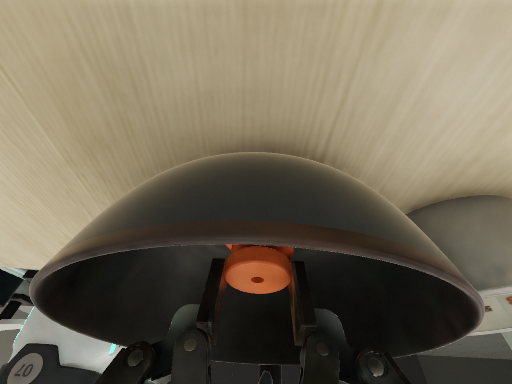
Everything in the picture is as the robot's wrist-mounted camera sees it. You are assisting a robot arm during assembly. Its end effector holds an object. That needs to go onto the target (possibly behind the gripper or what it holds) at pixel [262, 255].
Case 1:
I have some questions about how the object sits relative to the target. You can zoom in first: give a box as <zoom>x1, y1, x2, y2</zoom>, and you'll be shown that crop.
<zoom>200, 190, 330, 320</zoom>
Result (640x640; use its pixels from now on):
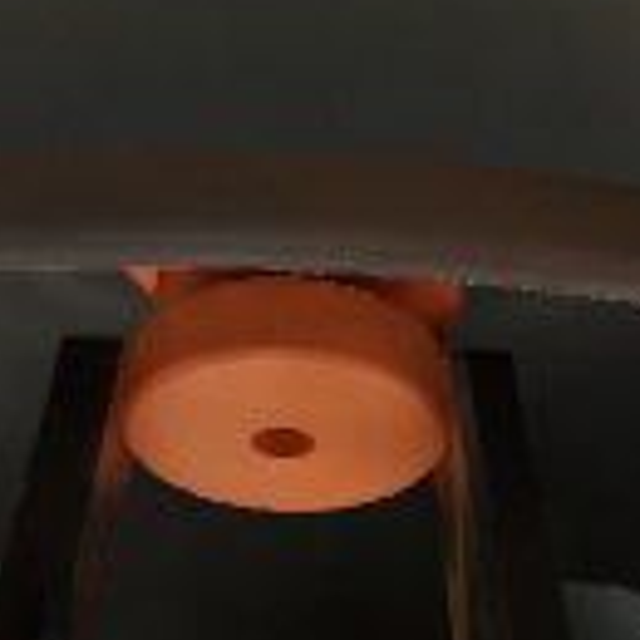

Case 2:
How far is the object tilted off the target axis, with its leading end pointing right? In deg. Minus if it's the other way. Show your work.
Leading end at [286, 361]
10 mm back along its center line: [283, 442]
If it were straight, that would be at [283, 444]
The difference has a component of 0.2 px left
At about 8.87 px/mm, that's 0.2 / 8.87 = 0.0 mm
Its tail end leans asin(0.0 / 10) = 0° that way
Final answer: 0

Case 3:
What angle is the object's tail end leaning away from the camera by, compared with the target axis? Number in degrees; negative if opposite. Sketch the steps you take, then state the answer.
Leading end at [286, 361]
10 mm back along its center line: [283, 442]
If it were straight, that would be at [283, 444]
The difference has a component of 2.5 px towards the camera
At about 3.63 px/mm, that's 2.5 / 3.63 = 0.7 mm
Its tail end leans asin(0.7 / 10) = 4° that way, so its leading end points away from the camera
Final answer: -4

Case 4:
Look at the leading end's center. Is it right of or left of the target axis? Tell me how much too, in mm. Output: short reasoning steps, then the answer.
Leading end at [286, 361], target at [306, 322]
Gap along the axis ≈ 3.6 mm
Pushed straight on, it lands at [287, 333]
Its miss has a component of 19.0 px left
Scale that way ≈ 8.28 px/mm
Offset = 19.0 / 8.28 = 2.3 mm
Final answer: Left, 2.3 mm

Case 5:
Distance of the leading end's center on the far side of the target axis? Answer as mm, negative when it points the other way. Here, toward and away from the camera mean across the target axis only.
2.7

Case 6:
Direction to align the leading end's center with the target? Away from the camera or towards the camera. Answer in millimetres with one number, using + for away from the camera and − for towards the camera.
-2.7
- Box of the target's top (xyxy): [154, 239, 460, 391]
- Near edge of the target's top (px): [309, 239]
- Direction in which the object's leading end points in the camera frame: [0.04, -0.67, 0.74]
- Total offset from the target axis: 3.5 mm
